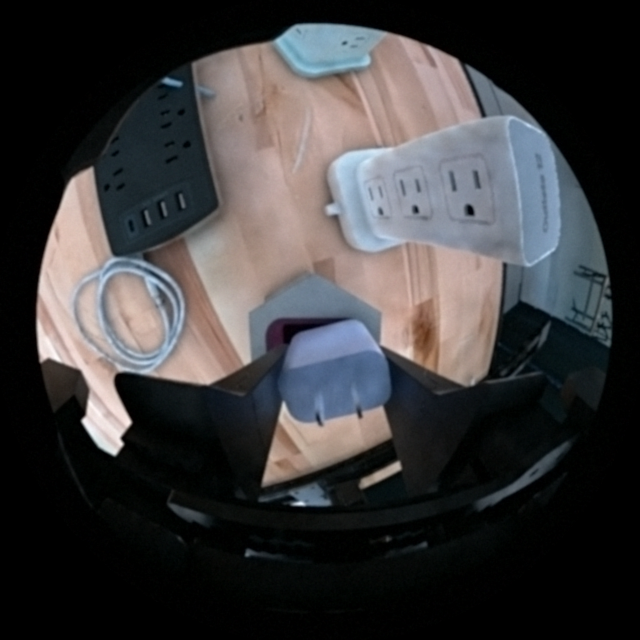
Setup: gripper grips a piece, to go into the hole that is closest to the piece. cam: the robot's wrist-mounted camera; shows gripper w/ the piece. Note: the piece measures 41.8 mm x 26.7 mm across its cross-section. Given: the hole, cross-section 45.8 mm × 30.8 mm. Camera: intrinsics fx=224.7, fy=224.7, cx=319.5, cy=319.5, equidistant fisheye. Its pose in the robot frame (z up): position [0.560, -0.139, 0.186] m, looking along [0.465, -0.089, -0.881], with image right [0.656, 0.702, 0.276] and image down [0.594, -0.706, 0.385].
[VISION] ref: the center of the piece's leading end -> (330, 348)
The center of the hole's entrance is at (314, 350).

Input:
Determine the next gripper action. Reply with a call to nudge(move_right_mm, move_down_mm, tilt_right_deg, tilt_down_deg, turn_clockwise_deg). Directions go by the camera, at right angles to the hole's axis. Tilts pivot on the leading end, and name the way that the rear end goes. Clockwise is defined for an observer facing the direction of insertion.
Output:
nudge(-8.8, 1.9, 0, -7, 15)

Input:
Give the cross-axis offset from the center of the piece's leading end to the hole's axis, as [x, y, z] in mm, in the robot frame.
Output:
[-4.6, -7.6, -1.9]

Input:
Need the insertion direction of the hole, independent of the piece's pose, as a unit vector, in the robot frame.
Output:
[0.38, 0.00, -0.92]

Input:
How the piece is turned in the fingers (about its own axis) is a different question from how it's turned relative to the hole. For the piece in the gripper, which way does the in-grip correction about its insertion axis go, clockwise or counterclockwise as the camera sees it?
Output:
clockwise

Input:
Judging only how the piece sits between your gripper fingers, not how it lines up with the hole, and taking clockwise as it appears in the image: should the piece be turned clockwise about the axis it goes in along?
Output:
Yes

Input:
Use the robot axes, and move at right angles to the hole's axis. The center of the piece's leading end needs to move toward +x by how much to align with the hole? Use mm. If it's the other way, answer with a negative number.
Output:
-5

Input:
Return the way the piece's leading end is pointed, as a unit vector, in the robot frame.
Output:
[0.30, 0.09, -0.95]
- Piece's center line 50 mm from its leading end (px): (337, 401)
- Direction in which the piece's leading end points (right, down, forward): [0.00, -0.25, 0.97]
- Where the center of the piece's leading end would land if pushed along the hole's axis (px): (330, 347)
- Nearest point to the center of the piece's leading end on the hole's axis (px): (314, 352)
